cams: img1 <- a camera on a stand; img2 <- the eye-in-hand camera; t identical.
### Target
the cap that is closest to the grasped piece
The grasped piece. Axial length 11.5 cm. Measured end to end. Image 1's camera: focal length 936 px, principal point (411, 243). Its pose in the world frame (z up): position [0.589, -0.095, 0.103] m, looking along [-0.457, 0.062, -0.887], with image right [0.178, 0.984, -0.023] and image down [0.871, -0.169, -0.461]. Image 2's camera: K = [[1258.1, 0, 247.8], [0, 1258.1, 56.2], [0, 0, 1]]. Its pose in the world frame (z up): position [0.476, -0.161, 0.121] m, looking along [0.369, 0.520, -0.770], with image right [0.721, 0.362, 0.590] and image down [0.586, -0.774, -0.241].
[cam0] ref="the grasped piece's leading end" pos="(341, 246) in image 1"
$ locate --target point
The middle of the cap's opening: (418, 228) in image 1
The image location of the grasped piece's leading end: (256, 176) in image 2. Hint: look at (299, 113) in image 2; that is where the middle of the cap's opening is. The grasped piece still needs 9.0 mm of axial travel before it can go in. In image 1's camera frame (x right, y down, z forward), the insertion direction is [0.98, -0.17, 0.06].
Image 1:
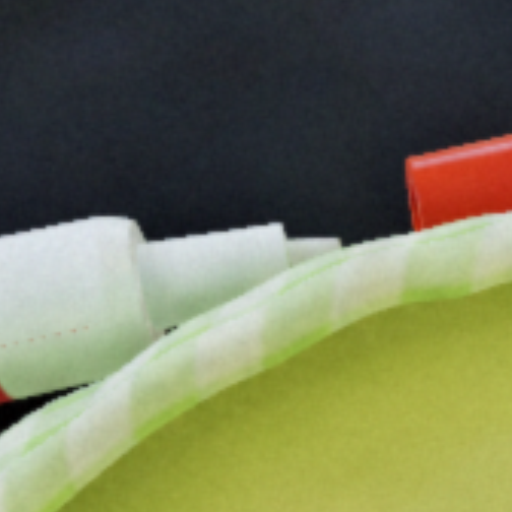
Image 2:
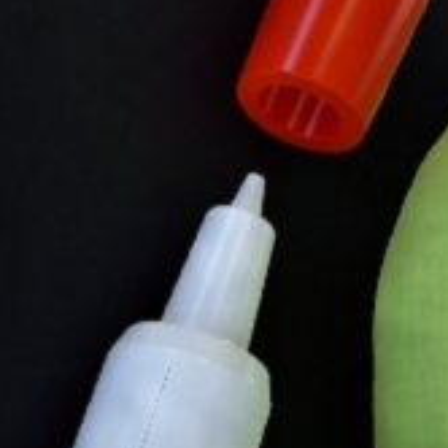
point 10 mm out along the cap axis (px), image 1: (331, 243)
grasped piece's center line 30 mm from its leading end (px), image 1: (77, 303)
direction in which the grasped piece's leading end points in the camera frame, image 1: [0.97, -0.21, 0.13]
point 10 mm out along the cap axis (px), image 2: (269, 183)
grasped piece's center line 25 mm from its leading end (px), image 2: (189, 380)
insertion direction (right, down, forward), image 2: [0.36, -0.77, 0.52]
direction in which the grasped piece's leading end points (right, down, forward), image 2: [0.29, -0.80, 0.52]
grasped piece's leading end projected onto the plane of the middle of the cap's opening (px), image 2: (284, 114)
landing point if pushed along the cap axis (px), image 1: (417, 232)

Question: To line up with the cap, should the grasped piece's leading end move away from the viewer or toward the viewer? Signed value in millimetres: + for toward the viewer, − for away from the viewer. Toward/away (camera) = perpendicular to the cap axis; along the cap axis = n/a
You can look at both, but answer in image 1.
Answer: 2

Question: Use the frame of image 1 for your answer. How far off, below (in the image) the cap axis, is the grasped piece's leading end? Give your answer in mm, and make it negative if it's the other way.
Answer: 1

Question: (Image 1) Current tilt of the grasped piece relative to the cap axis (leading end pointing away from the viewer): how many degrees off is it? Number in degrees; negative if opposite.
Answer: 4

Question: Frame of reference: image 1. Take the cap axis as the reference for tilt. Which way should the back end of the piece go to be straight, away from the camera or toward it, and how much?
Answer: Away from the camera, 4 degrees.

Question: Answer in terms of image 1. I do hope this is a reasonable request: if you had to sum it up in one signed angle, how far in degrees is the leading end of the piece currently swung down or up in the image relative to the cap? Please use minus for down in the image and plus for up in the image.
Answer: +2°

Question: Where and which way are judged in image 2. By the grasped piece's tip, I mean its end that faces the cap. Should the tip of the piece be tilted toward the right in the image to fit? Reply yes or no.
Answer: yes
